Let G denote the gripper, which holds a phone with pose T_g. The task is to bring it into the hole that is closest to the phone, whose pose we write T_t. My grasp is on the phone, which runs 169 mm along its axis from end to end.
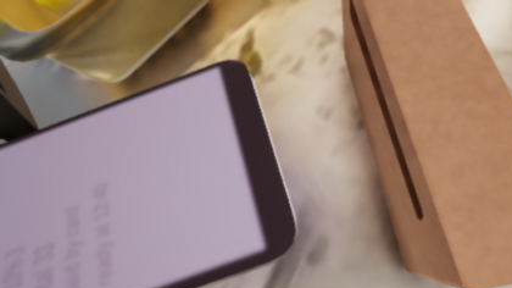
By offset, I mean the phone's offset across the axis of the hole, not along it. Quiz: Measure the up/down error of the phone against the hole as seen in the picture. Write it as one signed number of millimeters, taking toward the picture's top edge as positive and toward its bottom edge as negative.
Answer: -5.2 mm

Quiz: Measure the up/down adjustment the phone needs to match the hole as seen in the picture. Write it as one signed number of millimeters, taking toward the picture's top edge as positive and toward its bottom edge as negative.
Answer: +5.2 mm

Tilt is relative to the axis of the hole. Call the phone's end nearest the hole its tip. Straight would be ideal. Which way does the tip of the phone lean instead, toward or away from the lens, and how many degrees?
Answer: Away from the lens, 6°

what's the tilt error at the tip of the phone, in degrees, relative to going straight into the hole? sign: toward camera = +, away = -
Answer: -6°

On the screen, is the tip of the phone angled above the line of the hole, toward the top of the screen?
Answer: Yes

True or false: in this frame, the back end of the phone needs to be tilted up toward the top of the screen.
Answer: True

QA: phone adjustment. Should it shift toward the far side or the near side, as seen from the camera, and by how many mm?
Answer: Near side, 3.2 mm

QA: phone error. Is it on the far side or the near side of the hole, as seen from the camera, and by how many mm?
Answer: Far side, 3.2 mm
